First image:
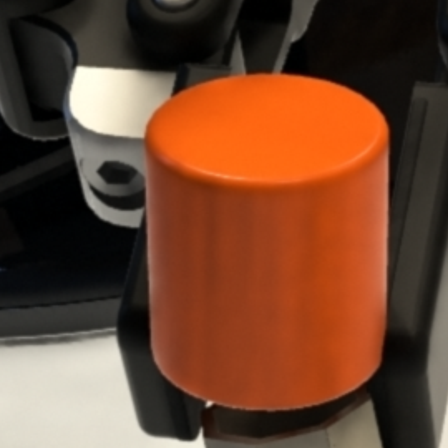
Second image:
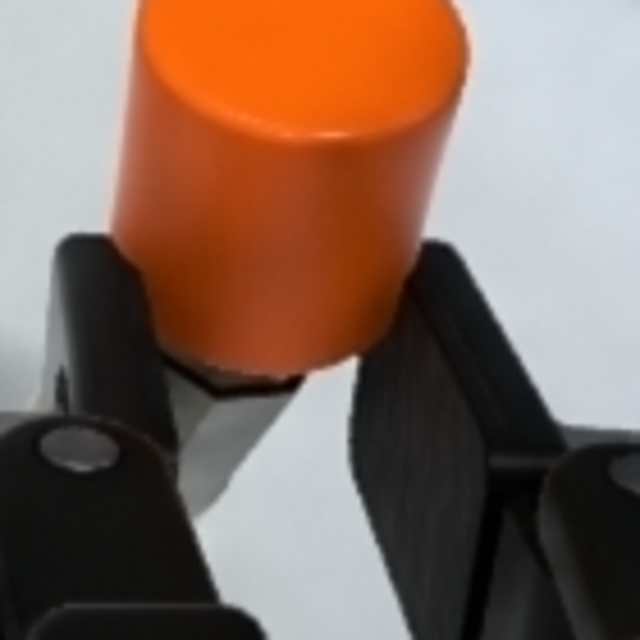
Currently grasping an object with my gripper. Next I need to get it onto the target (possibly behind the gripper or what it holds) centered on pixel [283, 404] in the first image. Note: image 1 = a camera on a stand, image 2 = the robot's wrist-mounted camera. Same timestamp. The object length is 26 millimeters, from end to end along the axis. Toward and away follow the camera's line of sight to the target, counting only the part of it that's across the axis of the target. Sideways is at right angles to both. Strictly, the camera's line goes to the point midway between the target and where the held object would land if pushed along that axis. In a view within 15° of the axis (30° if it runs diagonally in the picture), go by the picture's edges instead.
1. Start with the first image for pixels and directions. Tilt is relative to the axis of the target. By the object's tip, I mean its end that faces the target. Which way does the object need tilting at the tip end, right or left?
Right
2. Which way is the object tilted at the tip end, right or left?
Left
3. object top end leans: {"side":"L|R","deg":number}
{"side":"R","deg":10.7}
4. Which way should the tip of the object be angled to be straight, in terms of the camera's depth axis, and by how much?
Toward the camera, 11.3°
